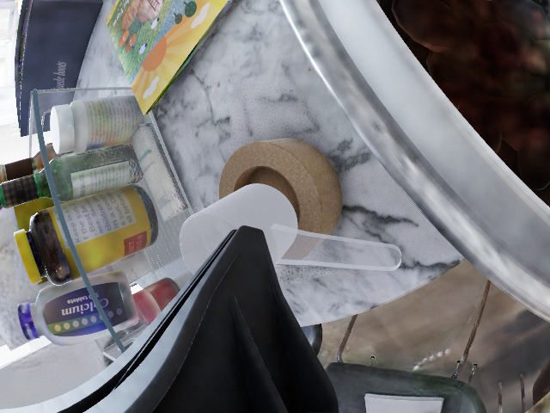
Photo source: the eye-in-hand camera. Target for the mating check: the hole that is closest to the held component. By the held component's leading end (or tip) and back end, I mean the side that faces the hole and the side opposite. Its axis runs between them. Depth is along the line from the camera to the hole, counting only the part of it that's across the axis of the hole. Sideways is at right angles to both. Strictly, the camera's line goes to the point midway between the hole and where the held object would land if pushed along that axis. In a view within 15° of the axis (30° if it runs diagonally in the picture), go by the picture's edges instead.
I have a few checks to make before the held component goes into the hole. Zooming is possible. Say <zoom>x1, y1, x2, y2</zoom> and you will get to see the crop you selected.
<zoom>190, 110, 360, 280</zoom>
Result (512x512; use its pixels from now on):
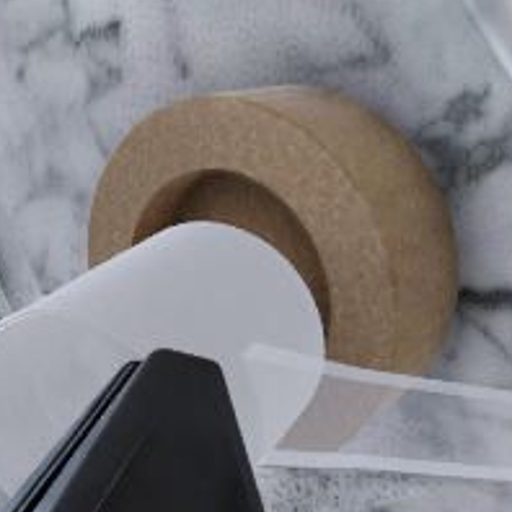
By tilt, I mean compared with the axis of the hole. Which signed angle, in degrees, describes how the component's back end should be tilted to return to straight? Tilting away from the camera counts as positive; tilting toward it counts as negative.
+6°
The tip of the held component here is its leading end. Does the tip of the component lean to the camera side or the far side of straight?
It leans to the far side, by 6°.
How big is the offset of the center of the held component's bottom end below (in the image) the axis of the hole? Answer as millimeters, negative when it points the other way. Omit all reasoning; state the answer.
+7
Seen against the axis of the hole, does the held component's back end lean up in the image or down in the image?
down
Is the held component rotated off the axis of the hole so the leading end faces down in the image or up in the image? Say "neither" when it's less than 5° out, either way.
up
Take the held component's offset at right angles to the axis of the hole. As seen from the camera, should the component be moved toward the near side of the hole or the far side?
far
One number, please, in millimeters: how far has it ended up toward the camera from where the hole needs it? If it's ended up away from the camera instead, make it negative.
+1 mm
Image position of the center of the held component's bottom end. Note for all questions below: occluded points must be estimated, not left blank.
(223, 327)
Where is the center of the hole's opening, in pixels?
(221, 291)
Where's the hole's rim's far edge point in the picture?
(144, 330)
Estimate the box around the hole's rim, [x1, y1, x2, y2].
[130, 168, 330, 407]
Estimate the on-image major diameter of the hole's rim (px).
247 px
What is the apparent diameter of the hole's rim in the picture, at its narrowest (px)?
189 px
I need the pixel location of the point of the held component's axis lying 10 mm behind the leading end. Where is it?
(198, 348)
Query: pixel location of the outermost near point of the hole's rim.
(315, 244)
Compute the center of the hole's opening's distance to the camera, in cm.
16.8 cm
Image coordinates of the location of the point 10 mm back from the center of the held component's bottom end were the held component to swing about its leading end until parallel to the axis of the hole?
(191, 343)
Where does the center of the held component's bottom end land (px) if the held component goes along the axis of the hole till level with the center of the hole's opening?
(239, 319)
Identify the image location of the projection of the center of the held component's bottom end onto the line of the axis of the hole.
(205, 299)
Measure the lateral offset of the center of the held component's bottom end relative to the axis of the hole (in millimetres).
7 mm
